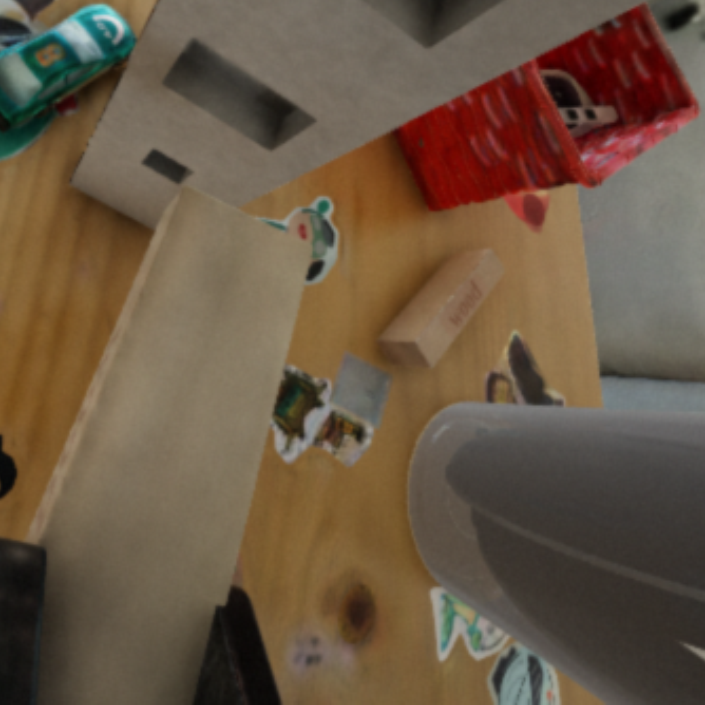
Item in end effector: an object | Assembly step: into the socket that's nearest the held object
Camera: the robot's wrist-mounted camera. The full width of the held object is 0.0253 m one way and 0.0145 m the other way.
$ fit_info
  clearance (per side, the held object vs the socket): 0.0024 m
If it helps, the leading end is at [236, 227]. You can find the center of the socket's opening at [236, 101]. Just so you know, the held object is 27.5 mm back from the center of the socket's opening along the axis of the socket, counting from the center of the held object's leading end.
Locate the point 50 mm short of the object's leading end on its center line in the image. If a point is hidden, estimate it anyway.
[129, 544]

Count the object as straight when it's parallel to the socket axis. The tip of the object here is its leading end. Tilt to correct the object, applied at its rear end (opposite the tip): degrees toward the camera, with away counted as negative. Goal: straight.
-4°

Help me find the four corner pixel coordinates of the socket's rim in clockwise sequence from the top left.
[192, 36], [318, 120], [270, 151], [161, 83]

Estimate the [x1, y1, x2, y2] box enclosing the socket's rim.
[161, 36, 318, 151]

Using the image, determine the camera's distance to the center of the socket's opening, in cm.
10.4 cm

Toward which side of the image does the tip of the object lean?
Left

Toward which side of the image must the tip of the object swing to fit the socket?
Right

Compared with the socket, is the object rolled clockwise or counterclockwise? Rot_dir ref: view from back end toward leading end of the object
counterclockwise

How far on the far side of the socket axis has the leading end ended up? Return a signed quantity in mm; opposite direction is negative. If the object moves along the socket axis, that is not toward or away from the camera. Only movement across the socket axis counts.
-3

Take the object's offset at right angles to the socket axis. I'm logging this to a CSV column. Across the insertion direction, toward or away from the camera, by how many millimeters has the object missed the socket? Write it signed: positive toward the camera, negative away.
3

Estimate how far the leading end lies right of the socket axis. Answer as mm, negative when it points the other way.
10

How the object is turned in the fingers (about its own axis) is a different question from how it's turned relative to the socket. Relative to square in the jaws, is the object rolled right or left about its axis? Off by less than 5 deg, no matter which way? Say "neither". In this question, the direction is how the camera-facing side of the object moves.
left

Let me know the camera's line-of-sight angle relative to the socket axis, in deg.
55 deg

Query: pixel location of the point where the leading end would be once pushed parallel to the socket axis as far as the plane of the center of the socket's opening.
[282, 111]
